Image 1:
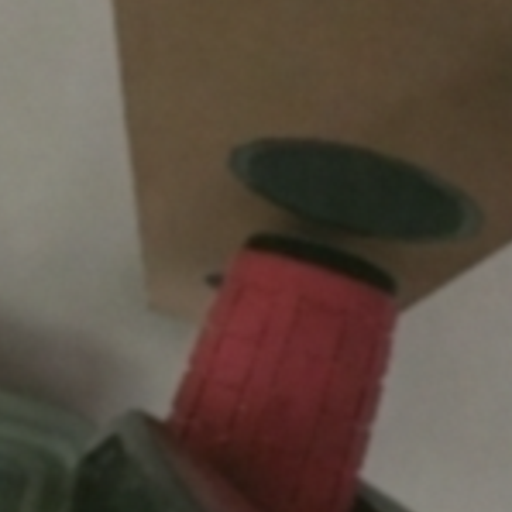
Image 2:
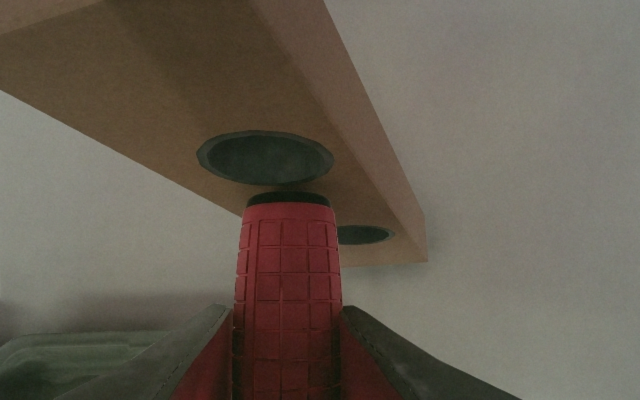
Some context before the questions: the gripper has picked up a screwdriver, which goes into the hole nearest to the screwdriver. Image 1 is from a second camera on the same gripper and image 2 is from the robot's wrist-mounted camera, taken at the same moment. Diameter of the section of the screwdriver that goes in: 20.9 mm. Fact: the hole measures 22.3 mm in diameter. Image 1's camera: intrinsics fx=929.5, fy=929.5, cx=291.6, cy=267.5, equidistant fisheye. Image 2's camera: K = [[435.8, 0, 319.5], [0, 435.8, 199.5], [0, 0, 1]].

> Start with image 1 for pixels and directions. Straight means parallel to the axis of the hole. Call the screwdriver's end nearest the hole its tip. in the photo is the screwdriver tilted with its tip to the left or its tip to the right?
right
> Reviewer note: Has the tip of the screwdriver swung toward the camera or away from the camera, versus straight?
The tip has swung 7° toward the camera.
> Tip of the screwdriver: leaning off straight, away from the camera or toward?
Toward
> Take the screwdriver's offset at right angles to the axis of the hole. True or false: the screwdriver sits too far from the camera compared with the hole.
True
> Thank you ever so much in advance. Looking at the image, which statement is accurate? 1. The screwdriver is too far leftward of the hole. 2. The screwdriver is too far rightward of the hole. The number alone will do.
1
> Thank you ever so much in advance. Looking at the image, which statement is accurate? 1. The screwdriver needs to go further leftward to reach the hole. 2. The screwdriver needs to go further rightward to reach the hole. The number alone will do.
2
